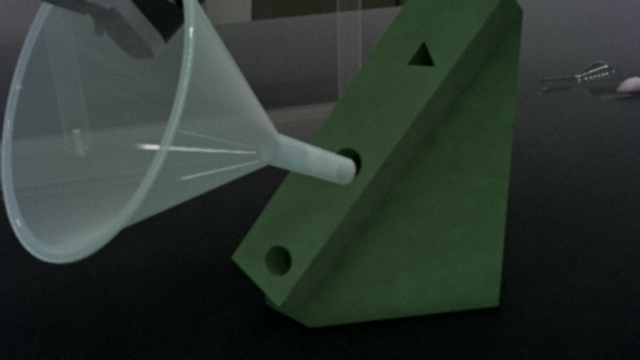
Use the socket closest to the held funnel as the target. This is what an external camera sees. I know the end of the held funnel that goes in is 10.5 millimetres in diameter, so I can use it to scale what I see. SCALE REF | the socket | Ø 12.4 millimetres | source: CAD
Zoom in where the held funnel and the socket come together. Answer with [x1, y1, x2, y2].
[290, 120, 400, 230]
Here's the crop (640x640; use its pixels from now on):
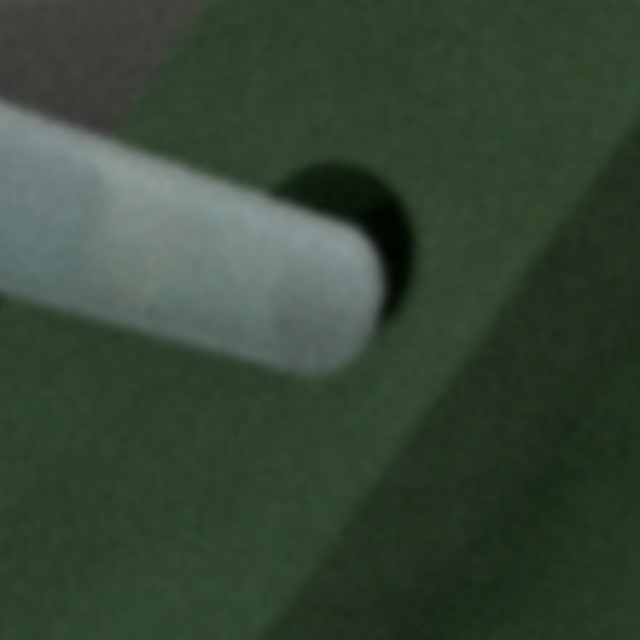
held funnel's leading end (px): (320, 299)
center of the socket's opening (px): (330, 254)
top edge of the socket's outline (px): (347, 162)
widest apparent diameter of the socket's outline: 187 px
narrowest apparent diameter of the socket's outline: 166 px
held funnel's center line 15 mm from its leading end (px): (169, 251)
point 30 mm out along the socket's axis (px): (108, 211)
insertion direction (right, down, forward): [0.47, 0.06, 0.88]
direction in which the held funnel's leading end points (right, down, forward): [0.66, 0.19, 0.73]
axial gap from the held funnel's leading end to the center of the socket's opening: 3.2 mm
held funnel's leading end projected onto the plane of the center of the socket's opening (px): (342, 303)
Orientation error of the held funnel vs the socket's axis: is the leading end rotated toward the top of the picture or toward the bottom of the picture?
down
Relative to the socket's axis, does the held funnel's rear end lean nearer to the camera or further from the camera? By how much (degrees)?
14.6 deg further
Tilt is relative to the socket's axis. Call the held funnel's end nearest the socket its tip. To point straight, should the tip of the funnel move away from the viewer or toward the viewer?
away
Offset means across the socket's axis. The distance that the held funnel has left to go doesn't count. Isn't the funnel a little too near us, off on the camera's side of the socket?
Yes
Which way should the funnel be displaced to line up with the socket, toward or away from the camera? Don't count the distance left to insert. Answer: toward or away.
away
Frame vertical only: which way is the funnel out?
Toward the bottom
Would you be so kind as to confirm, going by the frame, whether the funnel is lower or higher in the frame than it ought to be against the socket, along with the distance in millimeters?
Lower, 3.0 mm
